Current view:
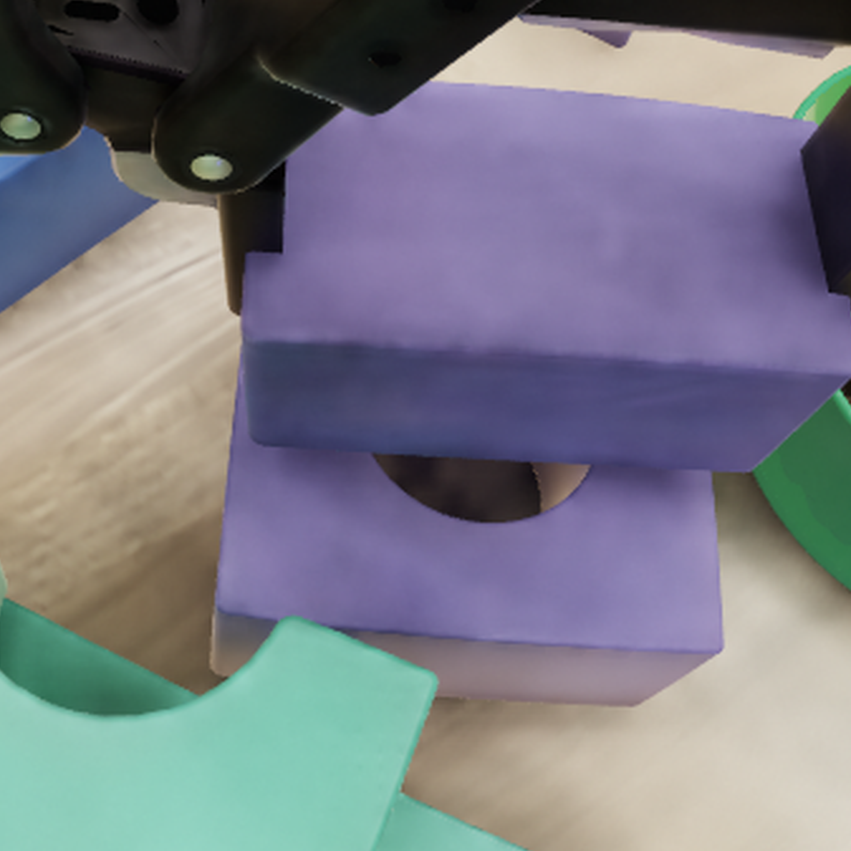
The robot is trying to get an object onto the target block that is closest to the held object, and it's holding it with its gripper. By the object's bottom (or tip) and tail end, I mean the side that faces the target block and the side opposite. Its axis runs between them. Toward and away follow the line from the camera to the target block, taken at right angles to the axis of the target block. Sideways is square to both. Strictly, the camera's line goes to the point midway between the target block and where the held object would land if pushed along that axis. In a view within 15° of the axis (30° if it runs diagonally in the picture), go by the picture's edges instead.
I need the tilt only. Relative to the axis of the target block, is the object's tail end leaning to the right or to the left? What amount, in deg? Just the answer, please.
0°
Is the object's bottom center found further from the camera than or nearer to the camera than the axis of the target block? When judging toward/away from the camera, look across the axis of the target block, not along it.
Further
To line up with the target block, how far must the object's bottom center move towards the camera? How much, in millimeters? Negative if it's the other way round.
+6.0
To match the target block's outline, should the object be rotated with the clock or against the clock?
with
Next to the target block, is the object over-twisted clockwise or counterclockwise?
counterclockwise
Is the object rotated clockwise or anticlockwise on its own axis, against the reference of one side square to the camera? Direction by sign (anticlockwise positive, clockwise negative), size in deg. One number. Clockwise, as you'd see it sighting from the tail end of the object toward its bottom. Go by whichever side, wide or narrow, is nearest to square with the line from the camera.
+23
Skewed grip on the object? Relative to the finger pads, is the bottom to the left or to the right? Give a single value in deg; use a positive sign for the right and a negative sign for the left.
0
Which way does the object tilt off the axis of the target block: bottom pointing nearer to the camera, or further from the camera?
Further
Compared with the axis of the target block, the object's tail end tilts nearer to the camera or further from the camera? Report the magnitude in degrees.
6° nearer
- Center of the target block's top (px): (482, 404)
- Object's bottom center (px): (510, 341)
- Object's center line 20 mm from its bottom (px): (538, 279)
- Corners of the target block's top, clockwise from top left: (258, 181), (689, 236), (729, 657), (209, 618)
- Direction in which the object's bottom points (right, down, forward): [-0.04, 0.39, 0.92]
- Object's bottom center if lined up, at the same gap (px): (497, 372)
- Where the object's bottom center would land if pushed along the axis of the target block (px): (495, 374)
